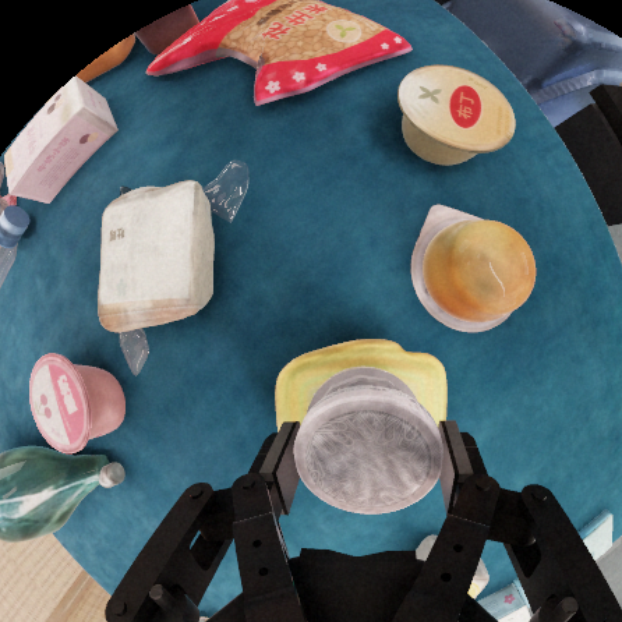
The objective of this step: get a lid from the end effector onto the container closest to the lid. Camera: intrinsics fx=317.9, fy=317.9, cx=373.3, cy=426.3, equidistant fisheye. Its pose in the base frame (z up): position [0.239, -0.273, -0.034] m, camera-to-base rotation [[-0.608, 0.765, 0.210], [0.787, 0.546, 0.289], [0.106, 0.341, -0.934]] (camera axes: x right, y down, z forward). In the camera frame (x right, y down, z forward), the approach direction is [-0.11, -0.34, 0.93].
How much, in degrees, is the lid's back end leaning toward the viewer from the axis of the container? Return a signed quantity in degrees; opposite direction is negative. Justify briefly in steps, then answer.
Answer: If it were straight, the lid would be seen about 25° from end-on
It's seen about 37° from end-on
Its back end leans 37 - 25 = 12° away from the viewer, so its leading end points toward the viewer
So: -12
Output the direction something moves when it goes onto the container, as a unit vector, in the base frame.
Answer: [0.00, 0.00, -1.00]
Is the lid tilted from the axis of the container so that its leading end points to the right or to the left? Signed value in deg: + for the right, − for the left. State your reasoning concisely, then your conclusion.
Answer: Leading end at x=369, y=450
10 mm back along its center line: x=368, y=465
If it were straight, that would be at x=371, y=460
The difference has a component of 4.3 px to the left
At about 2.47 px/mm, that's 4.3 / 2.47 = 1.7 mm
Its back end leans asin(1.7 / 10) = 10° that way, so its leading end points to the right
So: 10
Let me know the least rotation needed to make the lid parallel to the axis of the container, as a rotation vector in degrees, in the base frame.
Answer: [2, -15, 0]
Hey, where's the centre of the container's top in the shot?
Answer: x=365, y=432
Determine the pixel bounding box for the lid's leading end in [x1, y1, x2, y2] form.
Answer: [298, 385, 440, 500]
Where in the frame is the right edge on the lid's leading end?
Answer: x=441, y=441
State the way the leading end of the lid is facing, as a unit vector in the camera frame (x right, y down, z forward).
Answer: [0.03, -0.54, 0.84]
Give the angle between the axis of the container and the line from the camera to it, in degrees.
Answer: 22°
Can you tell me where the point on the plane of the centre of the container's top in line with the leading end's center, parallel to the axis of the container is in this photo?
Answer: x=364, y=430
